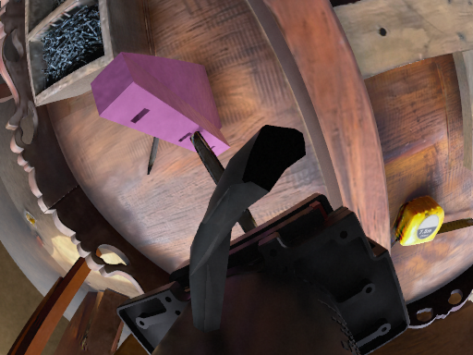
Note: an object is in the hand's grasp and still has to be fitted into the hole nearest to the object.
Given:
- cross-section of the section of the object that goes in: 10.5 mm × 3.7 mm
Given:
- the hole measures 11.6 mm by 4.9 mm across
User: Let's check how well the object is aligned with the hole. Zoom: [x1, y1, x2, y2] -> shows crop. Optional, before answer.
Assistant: [150, 100, 250, 200]
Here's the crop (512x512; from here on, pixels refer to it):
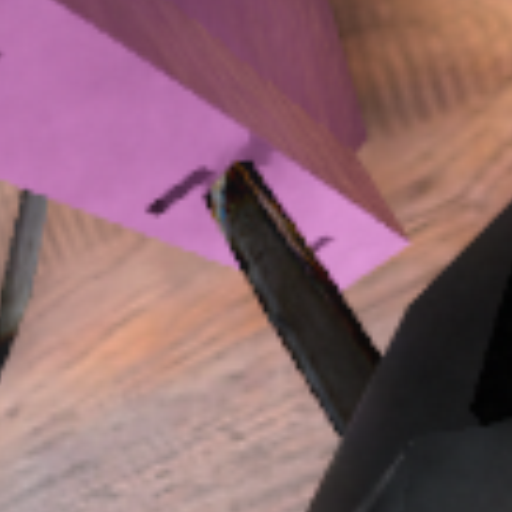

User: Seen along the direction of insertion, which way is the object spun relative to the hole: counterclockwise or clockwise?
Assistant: It's spun counterclockwise.

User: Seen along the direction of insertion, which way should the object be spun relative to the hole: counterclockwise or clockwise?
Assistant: It should be spun clockwise.

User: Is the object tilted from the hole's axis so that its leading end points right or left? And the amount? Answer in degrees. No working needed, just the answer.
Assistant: 0 deg

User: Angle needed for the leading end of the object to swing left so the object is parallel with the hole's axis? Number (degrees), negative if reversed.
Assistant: 0

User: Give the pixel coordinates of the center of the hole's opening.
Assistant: (179, 190)

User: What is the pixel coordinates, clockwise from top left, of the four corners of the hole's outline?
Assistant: (142, 210), (202, 164), (216, 172), (157, 216)

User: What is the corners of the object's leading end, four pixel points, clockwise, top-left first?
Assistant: (234, 160), (251, 159), (218, 196), (202, 197)

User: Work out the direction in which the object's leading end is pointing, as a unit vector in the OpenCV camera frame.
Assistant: [-0.52, -0.84, 0.16]

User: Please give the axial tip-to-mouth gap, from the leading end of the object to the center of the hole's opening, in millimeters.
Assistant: 1

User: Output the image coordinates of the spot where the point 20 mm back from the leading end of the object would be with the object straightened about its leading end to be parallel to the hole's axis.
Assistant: (289, 286)

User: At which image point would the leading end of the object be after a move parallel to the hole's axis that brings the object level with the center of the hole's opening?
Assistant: (222, 171)
